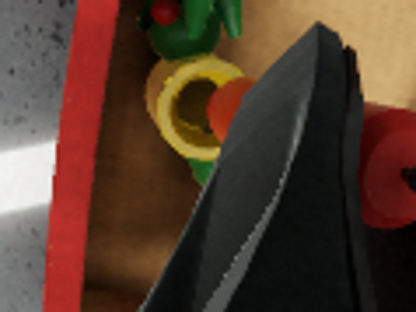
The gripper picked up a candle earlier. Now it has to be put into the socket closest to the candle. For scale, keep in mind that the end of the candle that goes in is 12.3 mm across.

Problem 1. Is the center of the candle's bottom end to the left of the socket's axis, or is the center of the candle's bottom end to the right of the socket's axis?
right
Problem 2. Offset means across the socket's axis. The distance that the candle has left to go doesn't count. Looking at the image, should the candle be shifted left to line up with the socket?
Yes
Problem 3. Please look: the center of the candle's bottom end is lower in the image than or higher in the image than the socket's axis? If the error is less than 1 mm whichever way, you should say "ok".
ok
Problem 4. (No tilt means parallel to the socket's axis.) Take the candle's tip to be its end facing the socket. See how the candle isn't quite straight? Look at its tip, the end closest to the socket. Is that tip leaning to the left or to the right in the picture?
Left
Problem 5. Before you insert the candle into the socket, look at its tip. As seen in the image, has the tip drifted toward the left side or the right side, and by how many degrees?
The left side, 3 degrees
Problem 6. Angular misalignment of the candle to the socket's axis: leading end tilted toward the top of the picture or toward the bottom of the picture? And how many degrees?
down, 3°
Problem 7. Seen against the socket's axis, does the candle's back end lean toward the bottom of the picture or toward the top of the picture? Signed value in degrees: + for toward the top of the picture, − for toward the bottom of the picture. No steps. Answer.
3
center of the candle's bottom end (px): (231, 108)
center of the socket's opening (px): (208, 110)
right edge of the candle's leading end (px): (255, 106)
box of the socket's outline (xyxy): [169, 70, 246, 148]
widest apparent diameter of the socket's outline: 79 px
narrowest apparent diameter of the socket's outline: 76 px
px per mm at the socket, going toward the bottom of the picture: 4.2
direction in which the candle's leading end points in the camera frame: [-0.45, -0.12, 0.88]
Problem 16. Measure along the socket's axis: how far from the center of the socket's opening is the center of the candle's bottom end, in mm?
Unclear from nearly end-on: probably 0 to 6 mm. A look from the side would help.
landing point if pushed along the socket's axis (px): (228, 106)
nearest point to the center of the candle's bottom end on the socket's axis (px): (210, 111)
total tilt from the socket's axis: 5°
